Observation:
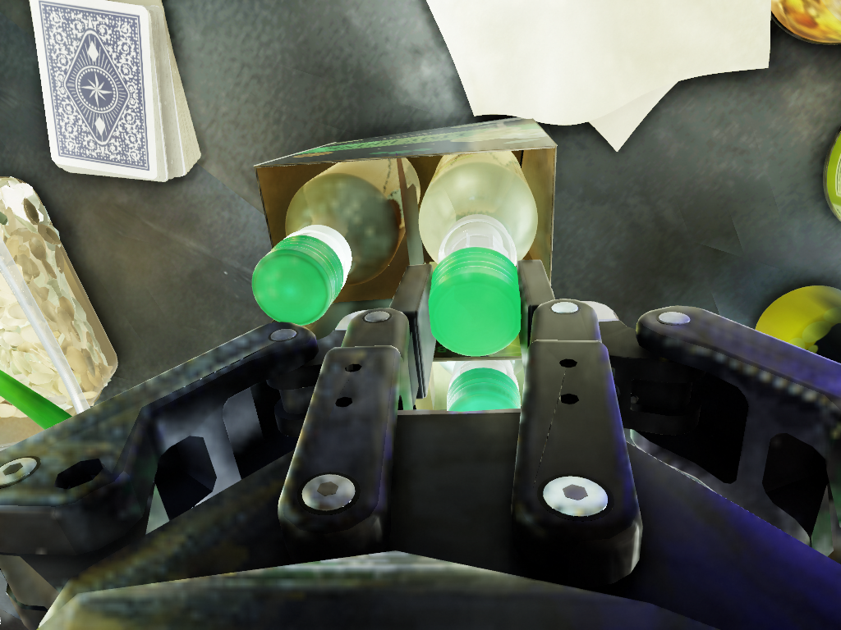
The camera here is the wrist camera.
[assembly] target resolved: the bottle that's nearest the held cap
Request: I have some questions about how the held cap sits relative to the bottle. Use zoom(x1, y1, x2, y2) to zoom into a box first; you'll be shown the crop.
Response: zoom(410, 220, 540, 350)
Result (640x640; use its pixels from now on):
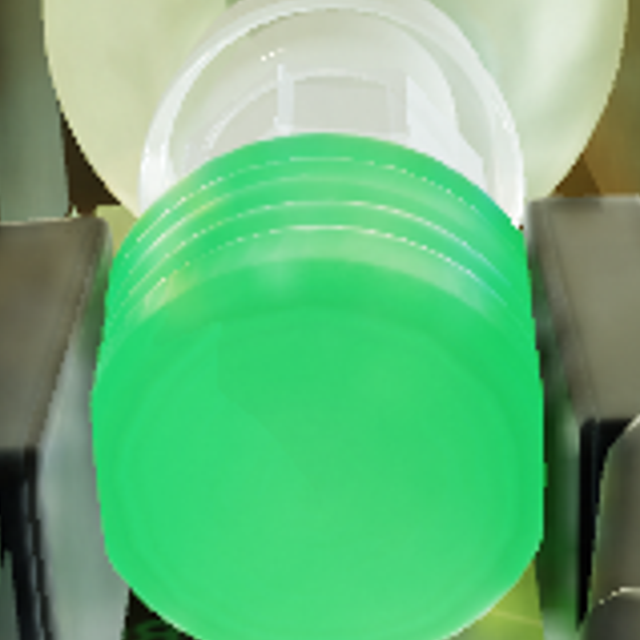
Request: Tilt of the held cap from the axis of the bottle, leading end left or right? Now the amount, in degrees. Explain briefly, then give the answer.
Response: Leading end at (323, 322)
10 mm back along its center line: (319, 409)
If it were straight, that would be at (322, 387)
The difference has a component of 3.0 px left
At about 18.57 px/mm, that's 3.0 / 18.57 = 0.2 mm
Its back end leans asin(0.2 / 10) = 1° that way, so its leading end points right
So: Right, 1°
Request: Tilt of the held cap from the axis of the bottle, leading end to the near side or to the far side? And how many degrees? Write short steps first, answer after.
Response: If it were straight, the held cap would be seen about 20° from end-on
It's seen about 28° from end-on
Its back end leans 28 - 20 = 8° to the far side, so its leading end points to the near side
So: Near side, 8°
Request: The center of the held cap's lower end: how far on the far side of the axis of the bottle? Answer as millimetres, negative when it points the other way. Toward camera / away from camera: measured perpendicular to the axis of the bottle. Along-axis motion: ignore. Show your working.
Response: Leading end at (323, 322), bottle at (328, 281)
Gap along the axis ≈ 7.6 mm
Pushed straight on, it lands at (324, 277)
Its miss has a component of 3.8 px to the near side
Scale that way ≈ 15.75 px/mm
Offset = 3.8 / 15.75 = 0.2 mm
So: -0.2
